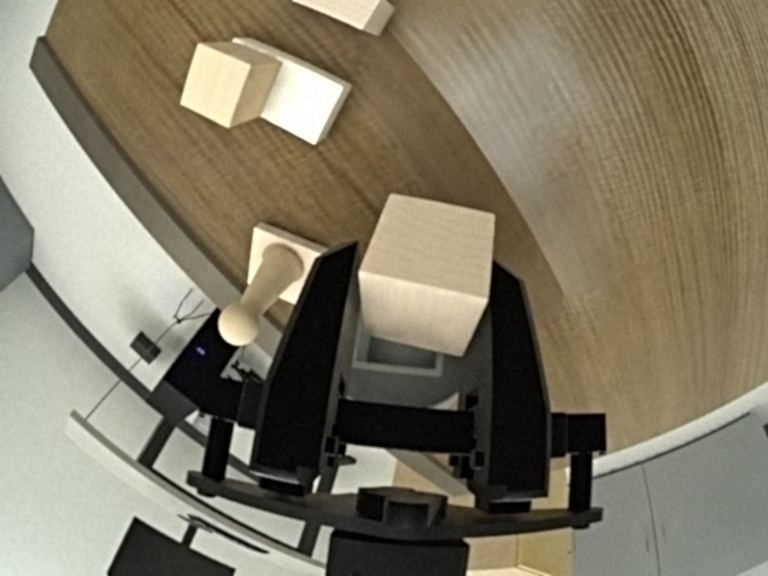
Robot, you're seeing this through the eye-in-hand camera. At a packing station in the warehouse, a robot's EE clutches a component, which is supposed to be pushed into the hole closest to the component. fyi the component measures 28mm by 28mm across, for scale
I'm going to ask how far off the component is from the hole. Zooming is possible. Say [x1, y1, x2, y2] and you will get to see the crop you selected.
[280, 160, 530, 410]
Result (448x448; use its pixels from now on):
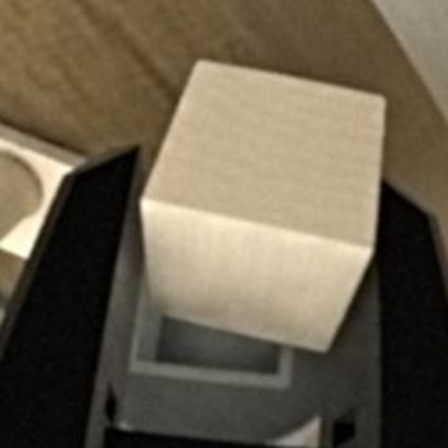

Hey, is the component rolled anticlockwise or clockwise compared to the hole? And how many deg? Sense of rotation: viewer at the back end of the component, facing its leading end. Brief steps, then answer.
Across its leading end, its midline runs from [173, 241] to [338, 278]
Matched to the hole, that would run from [171, 248] to [339, 271]
So it's rolled about 6° clockwise
Final answer: Clockwise, 6°

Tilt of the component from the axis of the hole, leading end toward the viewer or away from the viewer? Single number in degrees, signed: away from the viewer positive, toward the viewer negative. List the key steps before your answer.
Leading end at [255, 260]
20 mm back along its center line: [269, 181]
If it were straight, that would be at [248, 202]
The difference has a component of 17.9 px away from the viewer
At about 6.39 px/mm, that's 17.9 / 6.39 = 2.8 mm
Its back end leans asin(2.8 / 20) = 8° that way, so its leading end points toward the viewer
Final answer: -8

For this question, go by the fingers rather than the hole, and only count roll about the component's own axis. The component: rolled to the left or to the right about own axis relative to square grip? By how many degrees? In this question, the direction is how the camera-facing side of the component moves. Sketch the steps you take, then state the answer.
Across its leading end, its midline runs from [173, 241] to [338, 278]
Square in the fingers, that would run from [171, 252] to [339, 267]
So it's rolled about 9° to the left
Final answer: Left, 9°

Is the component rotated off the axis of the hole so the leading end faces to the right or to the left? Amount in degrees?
Left, 10°

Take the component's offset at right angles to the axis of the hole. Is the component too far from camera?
No

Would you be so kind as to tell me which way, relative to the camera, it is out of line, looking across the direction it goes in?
Toward the camera

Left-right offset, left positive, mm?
-9.0 mm

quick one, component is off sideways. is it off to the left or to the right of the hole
to the right
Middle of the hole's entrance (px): [215, 300]
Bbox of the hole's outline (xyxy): [135, 232, 291, 375]
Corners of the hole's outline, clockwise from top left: [158, 232], [291, 241], [278, 375], [135, 360]
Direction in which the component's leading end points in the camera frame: [0.00, 0.58, 0.81]
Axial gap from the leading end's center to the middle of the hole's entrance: 29.1 mm
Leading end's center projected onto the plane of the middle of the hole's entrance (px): [262, 314]
